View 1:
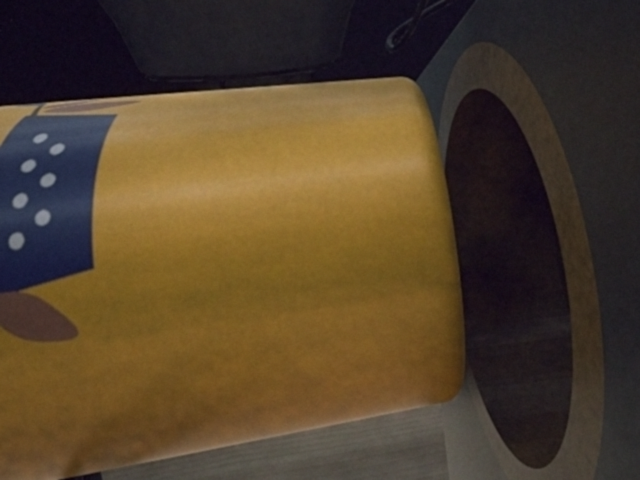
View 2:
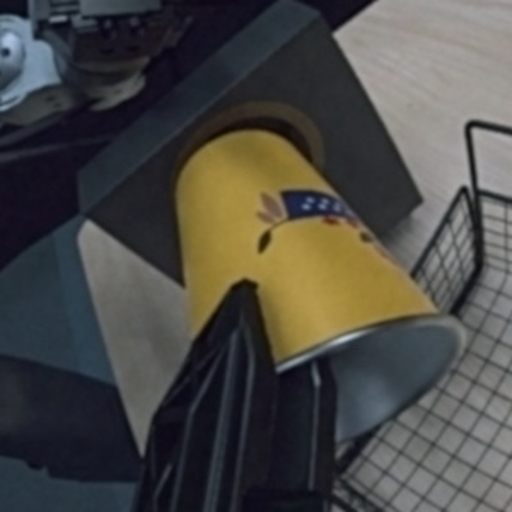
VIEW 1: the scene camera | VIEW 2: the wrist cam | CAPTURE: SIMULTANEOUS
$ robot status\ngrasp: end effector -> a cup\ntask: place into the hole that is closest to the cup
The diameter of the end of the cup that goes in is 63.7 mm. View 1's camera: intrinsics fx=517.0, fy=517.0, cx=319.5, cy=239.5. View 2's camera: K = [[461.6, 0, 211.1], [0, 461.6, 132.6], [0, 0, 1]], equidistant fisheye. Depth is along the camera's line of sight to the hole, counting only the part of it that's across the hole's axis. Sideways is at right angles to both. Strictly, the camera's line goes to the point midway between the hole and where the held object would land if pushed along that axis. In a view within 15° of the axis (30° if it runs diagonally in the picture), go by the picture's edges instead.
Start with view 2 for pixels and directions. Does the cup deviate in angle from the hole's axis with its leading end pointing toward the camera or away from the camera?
Toward

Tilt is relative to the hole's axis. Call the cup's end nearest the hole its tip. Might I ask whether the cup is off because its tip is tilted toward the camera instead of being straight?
Yes
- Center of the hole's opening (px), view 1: (487, 273)
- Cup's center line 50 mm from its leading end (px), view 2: (275, 263)

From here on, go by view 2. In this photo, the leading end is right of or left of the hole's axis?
Left
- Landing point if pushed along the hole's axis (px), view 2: (234, 176)
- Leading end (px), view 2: (239, 184)
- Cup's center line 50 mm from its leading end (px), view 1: (183, 270)
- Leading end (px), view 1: (435, 236)
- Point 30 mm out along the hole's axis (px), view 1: (321, 294)
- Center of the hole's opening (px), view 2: (251, 177)
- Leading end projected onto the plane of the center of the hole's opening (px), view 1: (475, 231)
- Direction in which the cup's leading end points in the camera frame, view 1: [0.98, -0.14, -0.12]
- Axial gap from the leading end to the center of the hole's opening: 7 mm

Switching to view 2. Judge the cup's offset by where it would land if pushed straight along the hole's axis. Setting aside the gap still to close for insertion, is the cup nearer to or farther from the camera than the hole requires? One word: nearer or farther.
nearer

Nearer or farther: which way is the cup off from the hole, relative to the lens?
Nearer
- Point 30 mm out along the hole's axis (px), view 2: (276, 214)

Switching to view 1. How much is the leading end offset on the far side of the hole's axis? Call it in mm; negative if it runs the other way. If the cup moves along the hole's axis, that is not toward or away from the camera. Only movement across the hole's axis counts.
4
